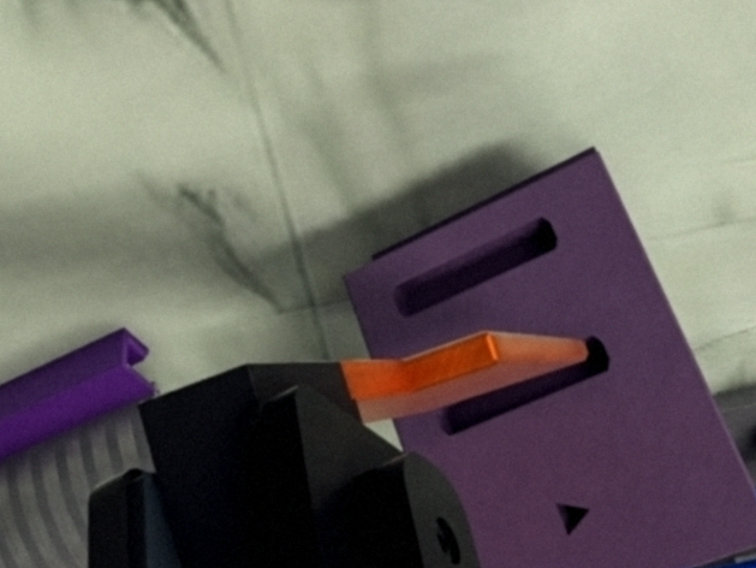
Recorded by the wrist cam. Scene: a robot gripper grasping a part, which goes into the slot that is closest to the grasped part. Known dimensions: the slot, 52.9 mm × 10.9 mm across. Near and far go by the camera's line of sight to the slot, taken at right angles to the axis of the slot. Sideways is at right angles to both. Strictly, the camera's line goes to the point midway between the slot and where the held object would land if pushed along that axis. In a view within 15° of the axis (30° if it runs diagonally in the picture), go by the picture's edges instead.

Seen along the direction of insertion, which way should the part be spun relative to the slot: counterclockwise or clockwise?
It should be spun counterclockwise.

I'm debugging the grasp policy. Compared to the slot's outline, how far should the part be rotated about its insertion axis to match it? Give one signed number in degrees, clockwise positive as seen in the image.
-5°

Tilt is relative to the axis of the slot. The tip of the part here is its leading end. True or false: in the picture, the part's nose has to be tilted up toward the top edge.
False

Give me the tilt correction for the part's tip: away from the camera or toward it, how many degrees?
Toward the camera, 5°

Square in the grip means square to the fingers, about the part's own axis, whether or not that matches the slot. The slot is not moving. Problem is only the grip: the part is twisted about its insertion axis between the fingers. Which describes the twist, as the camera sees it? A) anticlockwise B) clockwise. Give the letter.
B

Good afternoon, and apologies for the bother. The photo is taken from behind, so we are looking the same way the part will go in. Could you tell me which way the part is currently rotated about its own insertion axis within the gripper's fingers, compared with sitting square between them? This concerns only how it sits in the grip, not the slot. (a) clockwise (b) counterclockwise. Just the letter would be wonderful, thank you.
a

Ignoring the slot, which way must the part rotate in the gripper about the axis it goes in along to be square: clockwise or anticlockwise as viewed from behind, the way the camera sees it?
anticlockwise
